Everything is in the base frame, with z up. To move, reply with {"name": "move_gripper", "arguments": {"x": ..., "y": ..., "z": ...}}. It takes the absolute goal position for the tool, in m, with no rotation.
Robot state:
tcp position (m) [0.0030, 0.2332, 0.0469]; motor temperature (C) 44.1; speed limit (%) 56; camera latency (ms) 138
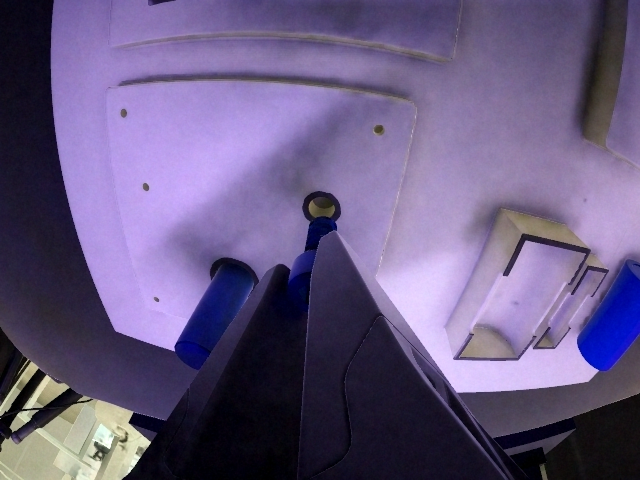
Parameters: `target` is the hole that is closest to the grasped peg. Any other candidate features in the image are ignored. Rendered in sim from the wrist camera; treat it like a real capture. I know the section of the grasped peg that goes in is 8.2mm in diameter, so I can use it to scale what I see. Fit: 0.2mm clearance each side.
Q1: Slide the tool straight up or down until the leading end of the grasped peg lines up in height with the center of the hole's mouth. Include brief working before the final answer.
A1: Now at [0.0030, 0.2332, 0.0469]
Move by [0.0000, 0.0000, -0.0134]
x: 0.0030 + 0.0000 = 0.0030
y: 0.2332 + 0.0000 = 0.2332
z: 0.0469 - 0.0134 = 0.0335
Answer: {"name": "move_gripper", "arguments": {"x": 0.0030, "y": 0.2332, "z": 0.0335}}
